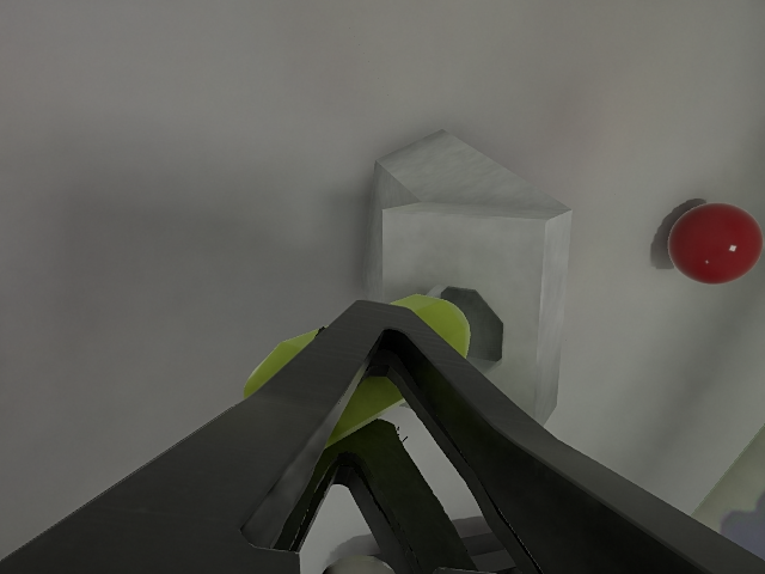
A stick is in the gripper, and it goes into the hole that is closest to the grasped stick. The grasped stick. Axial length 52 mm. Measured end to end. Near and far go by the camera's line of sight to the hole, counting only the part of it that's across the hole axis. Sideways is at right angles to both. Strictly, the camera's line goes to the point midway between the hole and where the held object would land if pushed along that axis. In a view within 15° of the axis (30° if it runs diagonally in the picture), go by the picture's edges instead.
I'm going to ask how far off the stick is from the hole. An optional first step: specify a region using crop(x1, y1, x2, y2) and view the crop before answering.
crop(360, 190, 590, 420)
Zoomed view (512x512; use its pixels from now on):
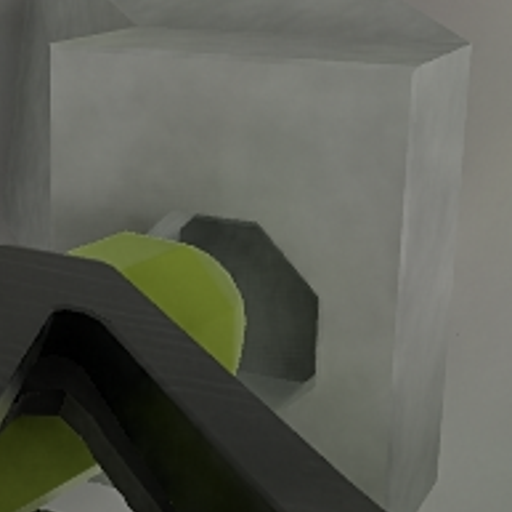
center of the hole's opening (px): (210, 323)
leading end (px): (193, 308)
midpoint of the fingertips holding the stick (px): (7, 401)
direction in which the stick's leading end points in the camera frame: [0.65, -0.21, 0.73]
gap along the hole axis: 0.0012 m
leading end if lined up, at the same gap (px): (206, 326)
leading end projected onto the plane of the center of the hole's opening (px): (197, 305)
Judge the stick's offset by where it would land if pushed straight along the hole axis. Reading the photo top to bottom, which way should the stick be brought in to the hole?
Toward the bottom
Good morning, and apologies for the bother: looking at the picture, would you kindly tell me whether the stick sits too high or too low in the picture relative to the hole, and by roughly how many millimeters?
Too high, by 2.3 mm
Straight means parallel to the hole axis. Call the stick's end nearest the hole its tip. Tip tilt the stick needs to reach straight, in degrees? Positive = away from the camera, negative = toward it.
+7°
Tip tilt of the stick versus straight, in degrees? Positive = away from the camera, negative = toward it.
-7°
